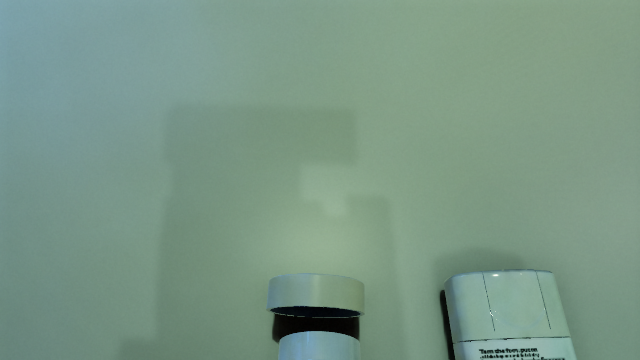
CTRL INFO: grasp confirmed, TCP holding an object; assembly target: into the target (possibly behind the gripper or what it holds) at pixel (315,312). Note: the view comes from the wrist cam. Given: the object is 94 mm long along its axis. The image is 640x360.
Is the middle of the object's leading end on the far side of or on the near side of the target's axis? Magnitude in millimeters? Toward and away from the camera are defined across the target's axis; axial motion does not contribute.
Unclear from this view: somewhere between 7.0 mm to the near side and 8.0 mm to the far side. A closer look or another angle would help.

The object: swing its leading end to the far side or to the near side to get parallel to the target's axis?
near side

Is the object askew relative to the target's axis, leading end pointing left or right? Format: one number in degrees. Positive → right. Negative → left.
-1

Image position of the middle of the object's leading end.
[319, 343]

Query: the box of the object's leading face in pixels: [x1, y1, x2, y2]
[279, 331, 359, 354]

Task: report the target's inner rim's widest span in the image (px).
90

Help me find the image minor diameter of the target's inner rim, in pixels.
10

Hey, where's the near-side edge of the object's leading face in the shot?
[320, 331]

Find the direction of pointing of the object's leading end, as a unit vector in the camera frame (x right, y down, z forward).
[0.02, -0.79, 0.61]

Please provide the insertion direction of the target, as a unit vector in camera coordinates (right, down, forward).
[0.04, -0.91, 0.41]

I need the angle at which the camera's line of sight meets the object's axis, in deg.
74

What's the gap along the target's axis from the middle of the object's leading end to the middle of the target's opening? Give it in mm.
11.7 mm

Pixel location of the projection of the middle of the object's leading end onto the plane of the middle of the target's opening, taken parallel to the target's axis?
[320, 312]

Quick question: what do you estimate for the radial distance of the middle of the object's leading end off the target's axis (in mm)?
2.6
